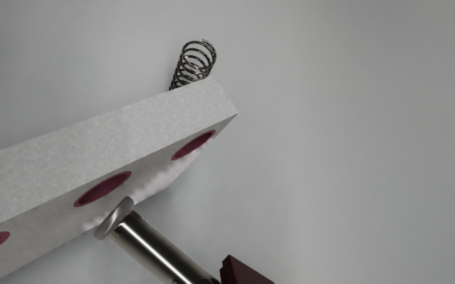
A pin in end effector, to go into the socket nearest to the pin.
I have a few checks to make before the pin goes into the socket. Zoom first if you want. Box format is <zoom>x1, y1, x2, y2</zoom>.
<zoom>20, 74, 230, 284</zoom>
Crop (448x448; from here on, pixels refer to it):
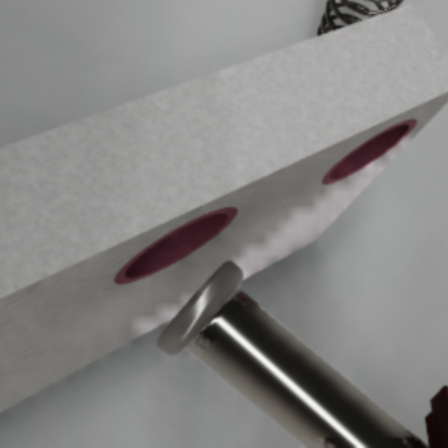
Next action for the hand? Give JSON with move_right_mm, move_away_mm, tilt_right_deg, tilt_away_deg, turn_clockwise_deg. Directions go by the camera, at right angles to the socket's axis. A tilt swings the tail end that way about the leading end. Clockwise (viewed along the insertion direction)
{"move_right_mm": 2.6, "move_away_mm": -1.7, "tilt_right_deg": -18, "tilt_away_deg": -7, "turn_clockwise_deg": 0}
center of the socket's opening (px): (177, 245)
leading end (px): (191, 300)
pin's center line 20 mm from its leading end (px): (292, 384)
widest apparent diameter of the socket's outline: 118 px
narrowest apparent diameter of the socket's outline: 24 px
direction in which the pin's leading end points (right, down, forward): [-0.76, -0.65, -0.07]
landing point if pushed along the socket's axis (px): (164, 256)
